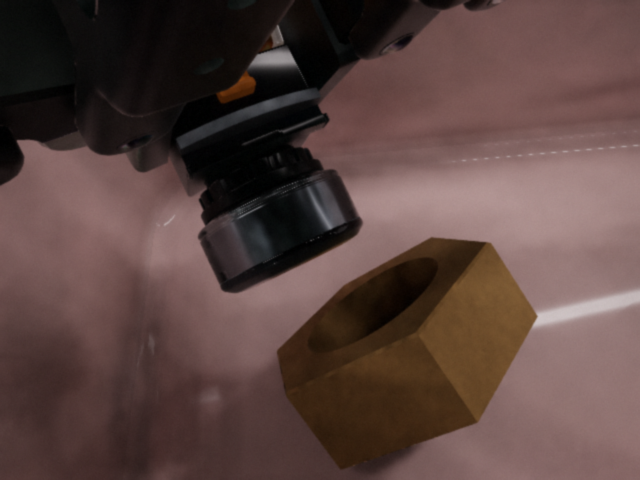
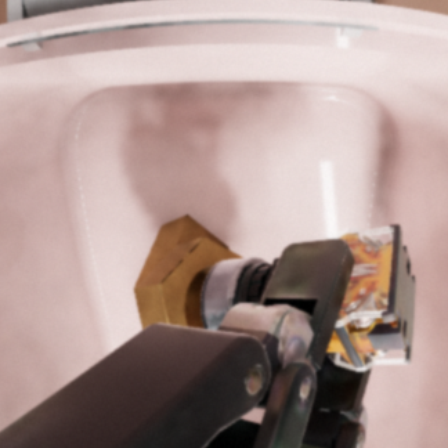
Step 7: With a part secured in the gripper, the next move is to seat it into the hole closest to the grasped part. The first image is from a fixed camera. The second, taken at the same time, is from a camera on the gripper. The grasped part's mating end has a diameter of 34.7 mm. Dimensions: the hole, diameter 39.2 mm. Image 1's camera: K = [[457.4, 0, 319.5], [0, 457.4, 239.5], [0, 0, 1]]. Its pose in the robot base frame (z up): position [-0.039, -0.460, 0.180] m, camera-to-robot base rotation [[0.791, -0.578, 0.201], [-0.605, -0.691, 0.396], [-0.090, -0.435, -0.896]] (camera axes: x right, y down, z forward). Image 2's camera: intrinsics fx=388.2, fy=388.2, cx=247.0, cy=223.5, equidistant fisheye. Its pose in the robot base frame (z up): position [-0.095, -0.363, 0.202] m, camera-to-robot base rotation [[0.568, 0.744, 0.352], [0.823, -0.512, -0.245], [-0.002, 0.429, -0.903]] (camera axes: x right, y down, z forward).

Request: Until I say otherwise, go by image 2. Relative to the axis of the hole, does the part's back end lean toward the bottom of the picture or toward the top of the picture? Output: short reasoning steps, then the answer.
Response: Leading end at (225, 306)
50 mm back along its center line: (354, 299)
If it were straight, that would be at (340, 292)
The difference has a component of 8.7 px toward the bottom of the picture
At about 3.28 px/mm, that's 8.7 / 3.28 = 2.7 mm
Its back end leans asin(2.7 / 50) = 3° that way, so its leading end points toward the top of the picture
So: Down
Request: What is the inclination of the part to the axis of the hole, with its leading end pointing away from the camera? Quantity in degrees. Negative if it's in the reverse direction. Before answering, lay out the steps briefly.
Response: Leading end at (225, 306)
50 mm back along its center line: (354, 299)
If it were straight, that would be at (340, 292)
The difference has a component of 16.4 px further from the camera
At about 1.65 px/mm, that's 16.4 / 1.65 = 9.9 mm
Its back end leans asin(9.9 / 50) = 11° that way, so its leading end points nearer to the camera
So: -11
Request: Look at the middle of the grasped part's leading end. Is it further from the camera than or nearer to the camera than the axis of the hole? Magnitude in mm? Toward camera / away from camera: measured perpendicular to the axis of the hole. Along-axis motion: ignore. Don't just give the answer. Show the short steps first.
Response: Image 2: leading end at (225, 306), hole at (220, 309)
Image 1: leading end at (298, 265), hole at (370, 302)
Let g be the gap along the axis, d the offset away from image 2's camera, and s the offset downward in image 2
s ≈ -0.9 mm
In image 2 it looks 2.0 mm out along the axis: 0.66 g + 0.75 d = 2.0
In image 1 it looks 15.7 mm out along the axis: 0.96 g + 0.25 d - 0.16 s = 15.7
Solving: g = 20.1 mm, d = -15.0 mm
So: Nearer, 15.0 mm
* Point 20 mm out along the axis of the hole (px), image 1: (326, 238)
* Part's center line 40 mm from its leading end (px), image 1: (221, 106)
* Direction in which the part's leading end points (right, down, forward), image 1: [0.44, 0.90, -0.02]
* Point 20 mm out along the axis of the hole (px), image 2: (253, 305)
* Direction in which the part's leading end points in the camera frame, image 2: [-0.83, 0.15, 0.53]
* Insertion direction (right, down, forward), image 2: [-0.70, 0.22, 0.68]
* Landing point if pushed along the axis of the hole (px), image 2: (193, 309)
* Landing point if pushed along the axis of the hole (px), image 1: (348, 336)
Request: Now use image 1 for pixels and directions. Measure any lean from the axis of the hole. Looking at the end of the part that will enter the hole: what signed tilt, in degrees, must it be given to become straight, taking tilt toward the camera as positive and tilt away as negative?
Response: -8°
